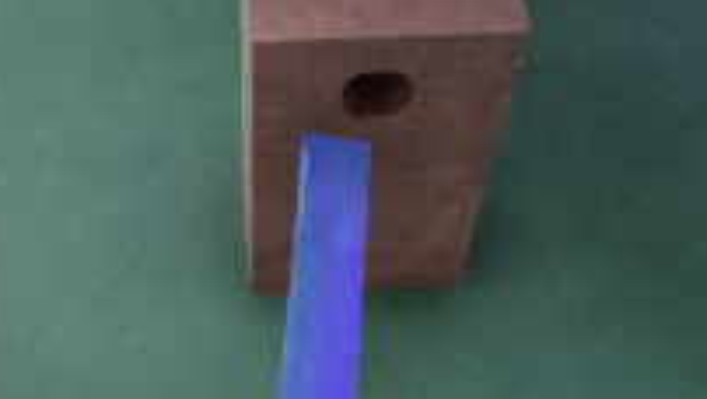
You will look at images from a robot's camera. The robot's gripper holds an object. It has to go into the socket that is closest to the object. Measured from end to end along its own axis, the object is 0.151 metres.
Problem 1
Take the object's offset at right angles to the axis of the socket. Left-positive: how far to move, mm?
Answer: -5.8 mm
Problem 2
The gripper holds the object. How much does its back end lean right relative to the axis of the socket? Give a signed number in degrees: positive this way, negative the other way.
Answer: -8
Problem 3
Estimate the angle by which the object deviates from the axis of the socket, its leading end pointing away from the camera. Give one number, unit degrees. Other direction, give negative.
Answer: 2
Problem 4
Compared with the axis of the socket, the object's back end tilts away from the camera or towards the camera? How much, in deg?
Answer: Towards, 2°
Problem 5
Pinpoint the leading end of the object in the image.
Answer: (336, 139)
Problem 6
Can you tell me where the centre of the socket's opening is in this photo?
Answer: (377, 94)
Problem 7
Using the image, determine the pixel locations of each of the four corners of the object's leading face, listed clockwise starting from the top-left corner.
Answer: (304, 130), (370, 141), (368, 147), (302, 136)
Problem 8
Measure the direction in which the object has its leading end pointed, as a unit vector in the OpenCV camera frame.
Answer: [0.08, -0.85, 0.52]
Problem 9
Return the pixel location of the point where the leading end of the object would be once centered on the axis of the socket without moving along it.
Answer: (383, 137)
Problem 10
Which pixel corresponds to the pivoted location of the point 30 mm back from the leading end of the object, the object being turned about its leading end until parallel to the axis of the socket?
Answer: (361, 347)
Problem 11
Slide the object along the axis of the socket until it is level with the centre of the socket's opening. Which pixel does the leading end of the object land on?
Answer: (331, 96)
